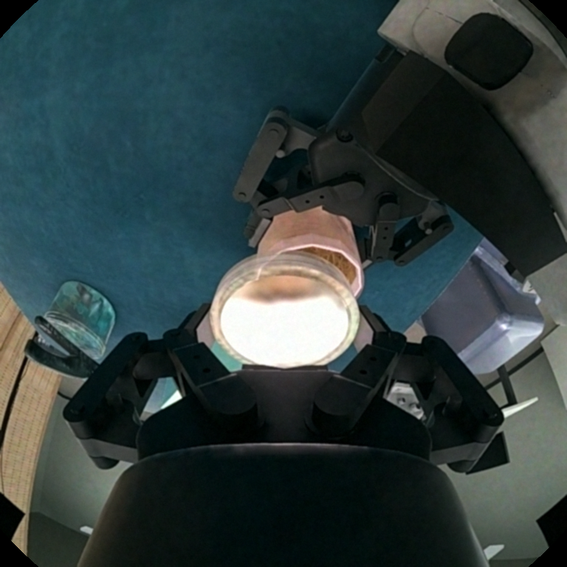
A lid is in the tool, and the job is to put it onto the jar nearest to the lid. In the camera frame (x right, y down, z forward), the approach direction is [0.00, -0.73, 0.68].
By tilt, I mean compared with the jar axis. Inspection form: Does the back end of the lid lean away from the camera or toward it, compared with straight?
The back end leans 11.5° toward the camera.
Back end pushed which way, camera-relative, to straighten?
Away from the camera.
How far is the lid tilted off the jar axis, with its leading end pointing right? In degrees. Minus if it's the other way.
-0.5
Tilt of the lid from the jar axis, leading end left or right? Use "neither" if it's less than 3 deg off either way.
neither
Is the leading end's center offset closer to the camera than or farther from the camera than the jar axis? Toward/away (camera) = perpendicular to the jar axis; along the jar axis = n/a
closer
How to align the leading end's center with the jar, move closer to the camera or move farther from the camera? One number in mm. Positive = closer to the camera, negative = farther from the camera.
-11
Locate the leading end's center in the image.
(284, 312)
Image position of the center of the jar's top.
(307, 287)
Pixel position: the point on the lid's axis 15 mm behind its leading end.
(284, 330)
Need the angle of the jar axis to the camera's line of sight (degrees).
48.0 deg
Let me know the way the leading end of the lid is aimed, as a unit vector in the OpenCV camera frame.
[0.01, -0.58, 0.81]
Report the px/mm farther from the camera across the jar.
1.0
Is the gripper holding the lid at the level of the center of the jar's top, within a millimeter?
no
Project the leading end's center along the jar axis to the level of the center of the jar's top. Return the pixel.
(284, 276)
